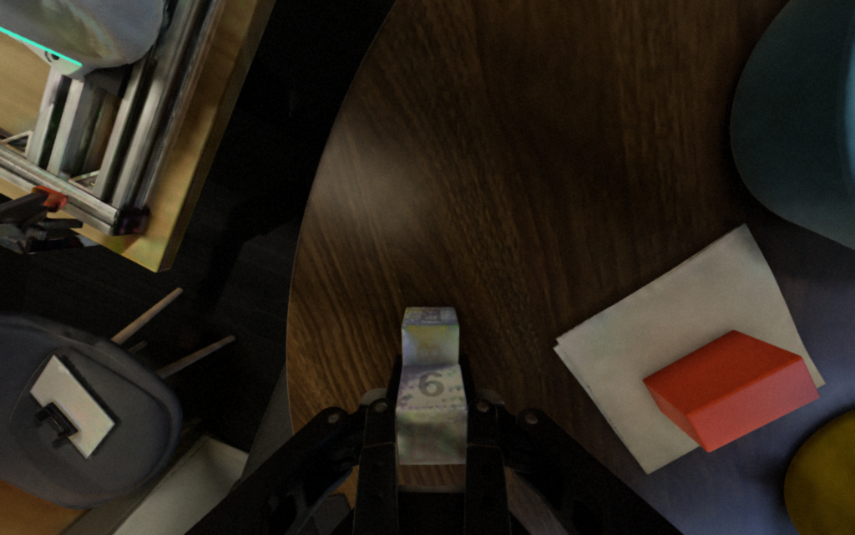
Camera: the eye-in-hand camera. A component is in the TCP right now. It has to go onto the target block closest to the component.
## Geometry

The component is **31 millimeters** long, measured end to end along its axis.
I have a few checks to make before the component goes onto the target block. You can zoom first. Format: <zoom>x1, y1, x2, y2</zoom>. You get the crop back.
<zoom>330, 260, 530, 460</zoom>
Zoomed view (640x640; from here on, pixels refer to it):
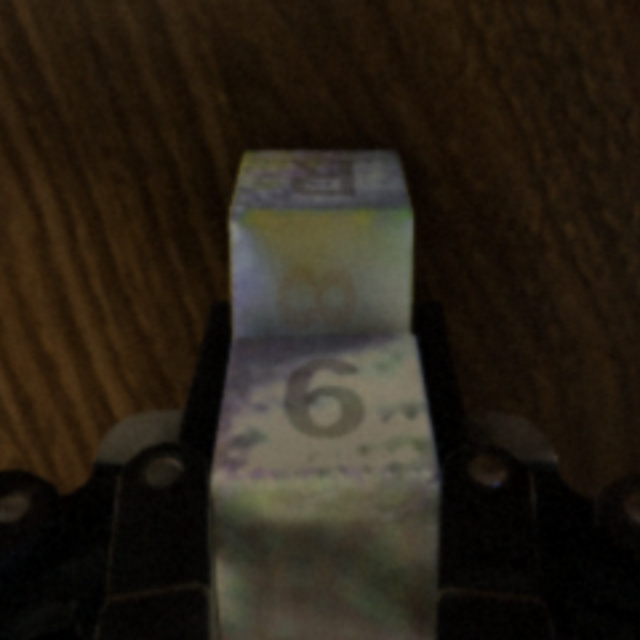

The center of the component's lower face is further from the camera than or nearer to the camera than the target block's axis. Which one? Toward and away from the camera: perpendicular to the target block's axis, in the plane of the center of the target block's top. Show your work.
Leading end at [325, 410], target block at [321, 297]
Gap along the axis ≈ 1.5 mm
Pushed straight on, it lands at [325, 404]
Its miss has a component of 106.5 px further from the camera
Scale that way ≈ 5.53 px/mm
Offset = 106.5 / 5.53 = 19.3 mm
Final answer: further

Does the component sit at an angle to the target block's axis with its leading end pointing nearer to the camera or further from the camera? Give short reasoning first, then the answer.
If it were straight, the component would be seen about 36° from end-on
It's seen about 39° from end-on
Its rear end leans 39 - 36 = 3° further from the camera, so its leading end points nearer to the camera
Final answer: nearer

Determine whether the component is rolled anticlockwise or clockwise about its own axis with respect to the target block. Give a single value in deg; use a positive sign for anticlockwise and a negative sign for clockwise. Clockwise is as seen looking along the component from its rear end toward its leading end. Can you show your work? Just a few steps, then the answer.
Across its leading end, its midline runs from [235, 411] to [415, 409]
Matched to the target block, that would run from [235, 410] to [415, 410]
So it's rolled about 1° anticlockwise
Final answer: 1

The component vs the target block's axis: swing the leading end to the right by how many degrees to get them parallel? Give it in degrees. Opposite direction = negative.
0
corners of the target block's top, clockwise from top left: [227, 212], [414, 211], [411, 379], [232, 380]
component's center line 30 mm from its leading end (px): [326, 569]
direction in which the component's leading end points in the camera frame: [0.01, -0.27, 0.96]
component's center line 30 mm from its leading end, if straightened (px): [327, 557]
